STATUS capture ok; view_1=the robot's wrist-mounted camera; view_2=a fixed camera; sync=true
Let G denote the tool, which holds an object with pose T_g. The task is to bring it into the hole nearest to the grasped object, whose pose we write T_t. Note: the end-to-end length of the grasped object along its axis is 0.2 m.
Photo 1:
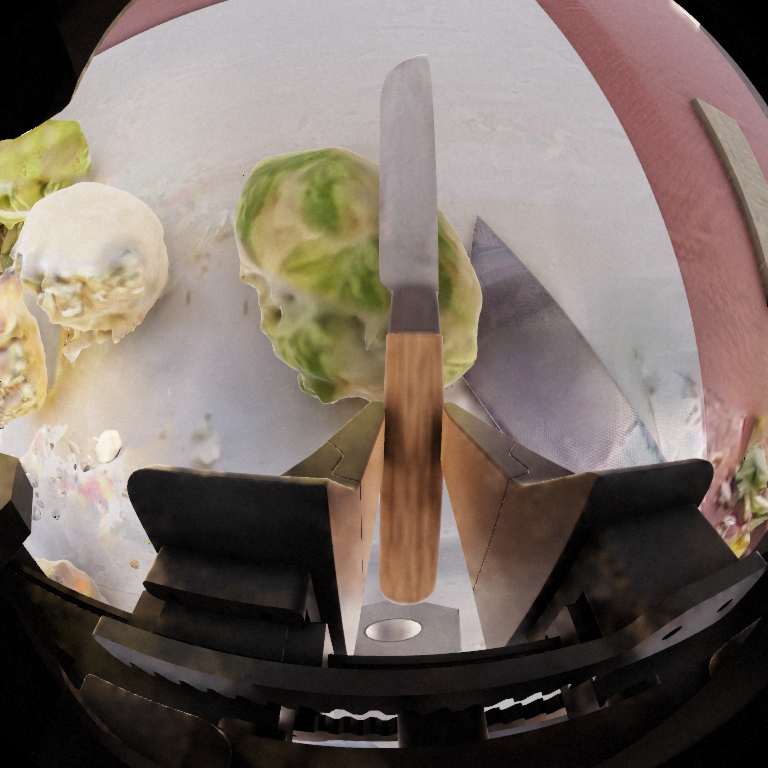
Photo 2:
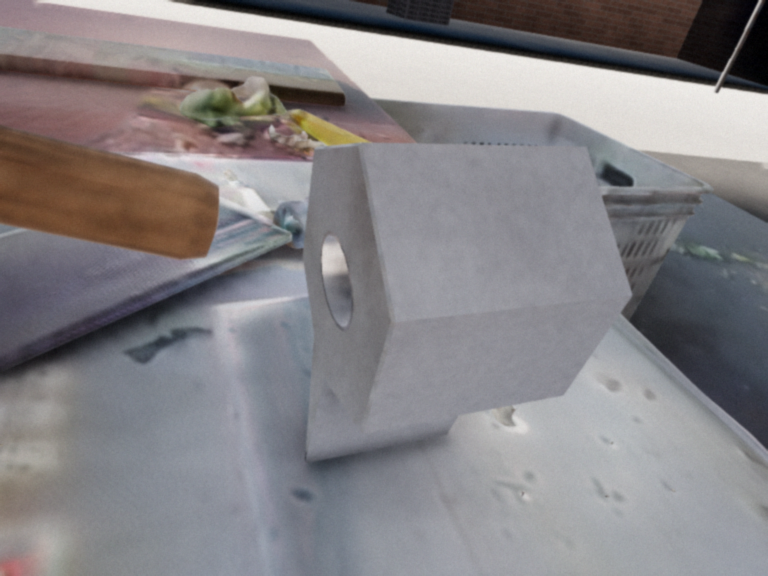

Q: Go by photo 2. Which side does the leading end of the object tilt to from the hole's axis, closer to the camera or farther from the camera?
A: farther
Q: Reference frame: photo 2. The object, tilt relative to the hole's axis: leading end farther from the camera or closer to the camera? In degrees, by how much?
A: farther, 3°
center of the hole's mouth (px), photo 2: (335, 280)
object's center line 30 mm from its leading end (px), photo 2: (42, 182)
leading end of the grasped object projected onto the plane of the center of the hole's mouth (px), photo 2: (331, 218)
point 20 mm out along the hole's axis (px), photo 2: (241, 287)
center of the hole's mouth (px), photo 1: (393, 629)
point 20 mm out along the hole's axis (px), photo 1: (389, 591)
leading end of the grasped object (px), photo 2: (216, 222)
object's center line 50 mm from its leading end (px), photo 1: (411, 479)
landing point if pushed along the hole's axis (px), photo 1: (411, 643)
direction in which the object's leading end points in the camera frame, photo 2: [0.89, 0.18, 0.41]
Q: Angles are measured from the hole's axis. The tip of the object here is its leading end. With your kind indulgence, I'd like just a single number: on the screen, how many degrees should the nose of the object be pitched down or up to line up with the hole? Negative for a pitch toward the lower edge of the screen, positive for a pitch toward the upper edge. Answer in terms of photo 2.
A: +15°
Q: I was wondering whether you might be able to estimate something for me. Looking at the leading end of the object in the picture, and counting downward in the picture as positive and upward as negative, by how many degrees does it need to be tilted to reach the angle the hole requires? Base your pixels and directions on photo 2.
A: -15°
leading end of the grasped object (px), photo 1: (407, 595)
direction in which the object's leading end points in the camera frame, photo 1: [0.00, 0.99, 0.15]
